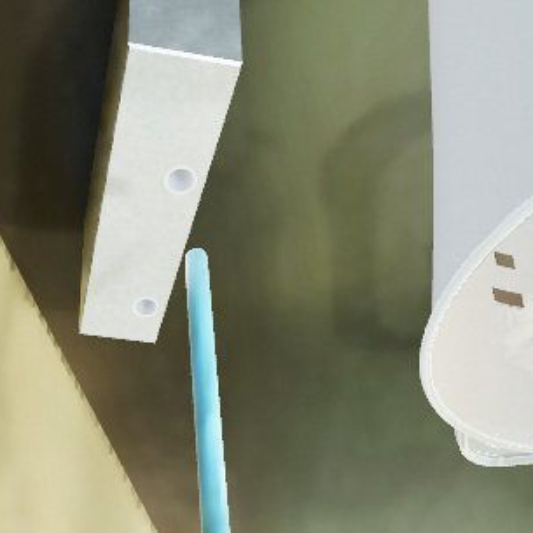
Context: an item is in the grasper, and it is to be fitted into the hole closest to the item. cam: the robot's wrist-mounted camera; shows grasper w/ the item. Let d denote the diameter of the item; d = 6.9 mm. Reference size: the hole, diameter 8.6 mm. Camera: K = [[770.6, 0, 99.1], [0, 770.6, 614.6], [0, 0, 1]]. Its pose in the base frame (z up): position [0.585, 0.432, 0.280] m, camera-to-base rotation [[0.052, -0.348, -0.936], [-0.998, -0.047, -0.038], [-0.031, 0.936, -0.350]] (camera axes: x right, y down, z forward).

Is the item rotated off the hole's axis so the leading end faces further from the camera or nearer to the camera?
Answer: Further
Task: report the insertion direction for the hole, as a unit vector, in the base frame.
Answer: [0.00, 0.00, -1.00]
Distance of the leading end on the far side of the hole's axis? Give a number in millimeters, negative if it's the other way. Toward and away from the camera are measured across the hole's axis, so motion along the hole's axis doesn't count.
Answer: 4.5
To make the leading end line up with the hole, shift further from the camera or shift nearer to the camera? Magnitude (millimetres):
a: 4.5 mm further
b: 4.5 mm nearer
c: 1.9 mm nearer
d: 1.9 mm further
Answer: b
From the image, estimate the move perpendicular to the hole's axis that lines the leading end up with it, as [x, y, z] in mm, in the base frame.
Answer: [3.7, 5.2, 0.0]
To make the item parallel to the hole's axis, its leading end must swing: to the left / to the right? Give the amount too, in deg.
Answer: 2.0° right
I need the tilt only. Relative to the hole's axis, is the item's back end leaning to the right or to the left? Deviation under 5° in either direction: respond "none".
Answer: none
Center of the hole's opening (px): [180, 180]
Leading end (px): [195, 256]
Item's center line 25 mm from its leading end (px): [199, 312]
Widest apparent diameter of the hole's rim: 27 px
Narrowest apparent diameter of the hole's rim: 23 px
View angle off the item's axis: 37.4°
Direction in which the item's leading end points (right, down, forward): [0.01, -0.88, 0.47]
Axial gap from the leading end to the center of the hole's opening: 27.6 mm
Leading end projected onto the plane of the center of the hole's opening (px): [194, 191]
